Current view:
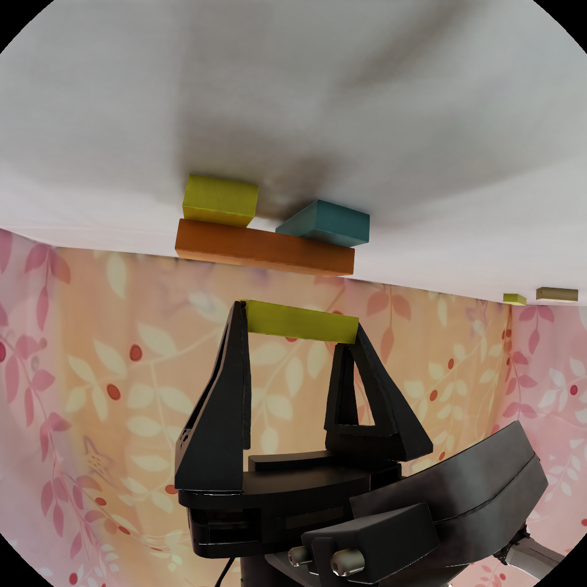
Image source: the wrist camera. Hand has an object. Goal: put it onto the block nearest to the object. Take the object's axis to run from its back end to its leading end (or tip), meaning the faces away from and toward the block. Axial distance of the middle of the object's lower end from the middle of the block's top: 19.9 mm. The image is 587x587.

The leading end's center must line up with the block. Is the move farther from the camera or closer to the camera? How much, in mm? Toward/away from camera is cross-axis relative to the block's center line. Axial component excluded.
Can't tell exactly from this view: somewhere between 12.0 mm closer and 3.0 mm farther. A closer look or another angle would help.

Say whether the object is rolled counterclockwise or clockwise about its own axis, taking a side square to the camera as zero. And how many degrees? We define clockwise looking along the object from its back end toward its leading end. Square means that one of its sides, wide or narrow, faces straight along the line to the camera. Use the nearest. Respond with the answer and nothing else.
Clockwise, 23.3°

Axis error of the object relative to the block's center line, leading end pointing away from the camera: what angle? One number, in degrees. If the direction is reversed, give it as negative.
1.4

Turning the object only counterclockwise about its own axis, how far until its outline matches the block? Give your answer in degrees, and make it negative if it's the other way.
1.3

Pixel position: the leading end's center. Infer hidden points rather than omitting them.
(298, 307)

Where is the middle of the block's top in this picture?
(264, 265)

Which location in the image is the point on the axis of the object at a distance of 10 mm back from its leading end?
(295, 326)

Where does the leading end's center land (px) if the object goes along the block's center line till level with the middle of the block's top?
(301, 270)
